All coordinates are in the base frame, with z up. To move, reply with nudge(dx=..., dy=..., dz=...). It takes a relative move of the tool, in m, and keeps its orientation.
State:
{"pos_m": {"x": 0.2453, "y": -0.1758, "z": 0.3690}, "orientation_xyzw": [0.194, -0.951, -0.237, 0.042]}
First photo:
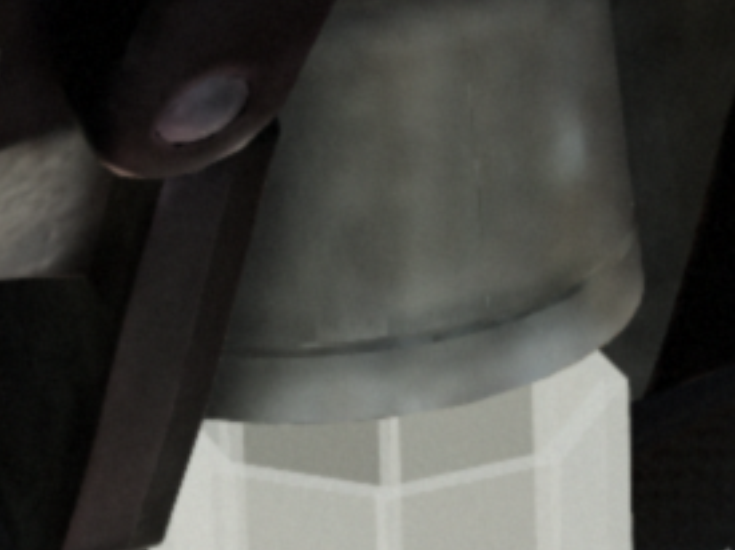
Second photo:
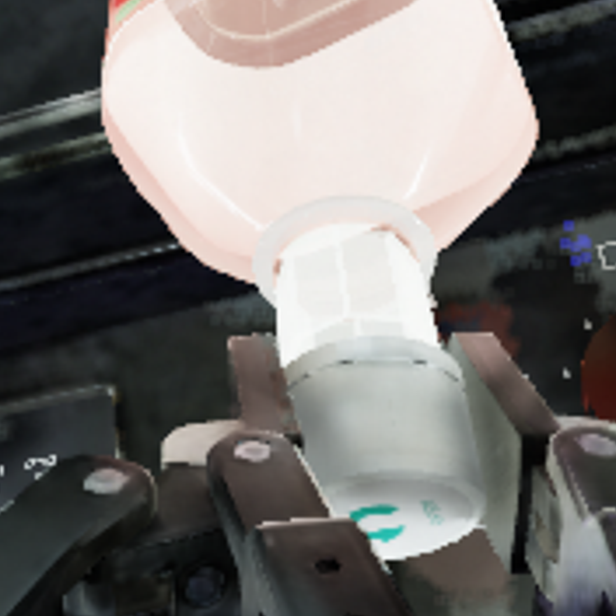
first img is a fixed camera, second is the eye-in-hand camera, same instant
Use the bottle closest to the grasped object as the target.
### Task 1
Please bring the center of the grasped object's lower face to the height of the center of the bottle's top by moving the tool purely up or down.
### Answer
nudge(dx=0.0000, dy=0.0000, dz=-0.0036)
